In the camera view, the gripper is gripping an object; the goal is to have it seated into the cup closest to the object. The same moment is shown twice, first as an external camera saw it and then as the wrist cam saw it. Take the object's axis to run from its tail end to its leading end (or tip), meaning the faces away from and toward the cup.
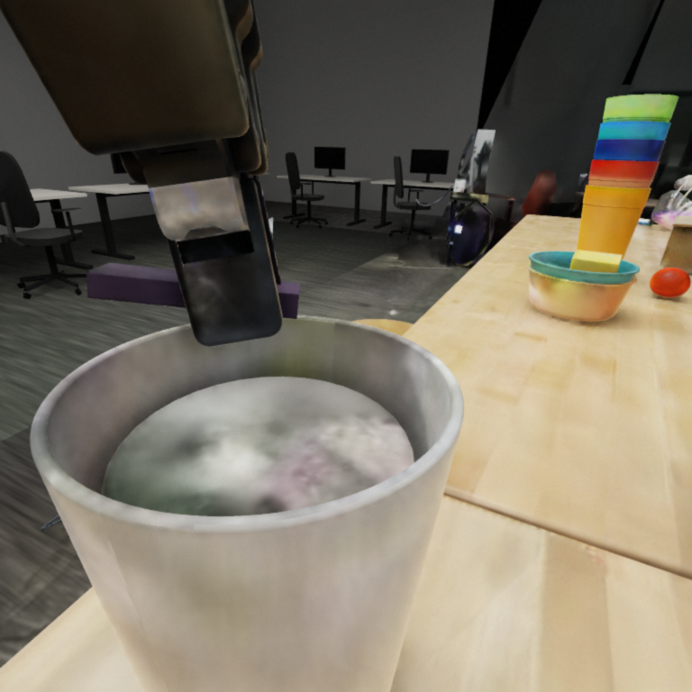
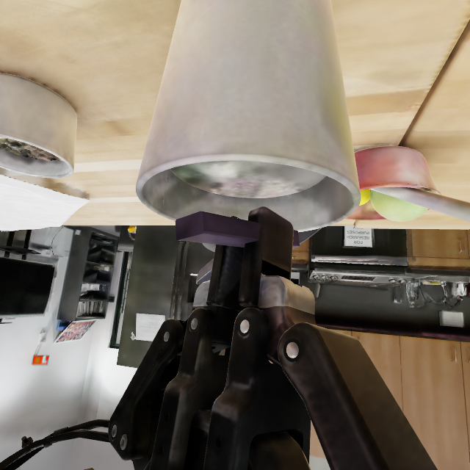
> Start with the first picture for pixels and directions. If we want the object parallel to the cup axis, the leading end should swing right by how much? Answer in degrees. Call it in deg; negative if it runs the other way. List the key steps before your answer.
Leading end at (201, 303)
10 mm back along its center line: (201, 267)
If it were straight, that would be at (197, 267)
The difference has a component of 4.4 px right
At about 3.9 px/mm, that's 4.4 / 3.9 = 1.1 mm
Its tail end leans asin(1.1 / 10) = 6° that way, so its leading end points left
Answer: +6
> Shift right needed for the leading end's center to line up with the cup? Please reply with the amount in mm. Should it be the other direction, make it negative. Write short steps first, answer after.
Leading end at (201, 303), cup at (264, 379)
Gap along the axis ≈ 15.1 mm
Pushed straight in, it lands at (206, 352)
Its miss has a component of 55.0 px left
Scale that way ≈ 3.75 px/mm
Offset = 55.0 / 3.75 = 14.7 mm
Answer: +14.7
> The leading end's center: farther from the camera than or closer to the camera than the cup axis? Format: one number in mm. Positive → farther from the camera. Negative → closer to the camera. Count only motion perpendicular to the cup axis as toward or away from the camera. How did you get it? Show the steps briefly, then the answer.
The first picture: leading end at (201, 303), cup at (264, 379)
The second picture: leading end at (244, 225), cup at (246, 207)
Let g be the gap along the axis, d the offset away from the first picture's camera, and s the offset to the right in the first picture
s ≈ -14.7 mm
In the first picture it looks 22.3 mm out along the axis: 0.88 g + 0.47 d + 0.03 s = 22.3
In the second picture it looks 6.8 mm out along the axis: 0.95 g - 0.25 d + 0.18 s = 6.8
Solving: g = 15.2 mm, d = 19.9 mm
Answer: +19.9
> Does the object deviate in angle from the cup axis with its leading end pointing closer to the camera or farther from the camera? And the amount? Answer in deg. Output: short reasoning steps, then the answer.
If it were straight, the object would be seen about 72° from end-on
It's seen about 75° from end-on
Its tail end leans 75 - 72 = 3° farther from the camera, so its leading end points closer to the camera
Answer: 3° closer
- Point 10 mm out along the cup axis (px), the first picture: (262, 344)
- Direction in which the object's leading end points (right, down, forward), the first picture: [-0.12, 0.94, 0.33]
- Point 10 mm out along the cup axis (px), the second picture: (245, 228)
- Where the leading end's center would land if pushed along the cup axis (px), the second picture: (246, 188)
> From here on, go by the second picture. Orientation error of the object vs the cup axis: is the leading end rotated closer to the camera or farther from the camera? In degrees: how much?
1° closer
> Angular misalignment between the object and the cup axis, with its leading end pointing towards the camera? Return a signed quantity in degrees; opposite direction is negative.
+1
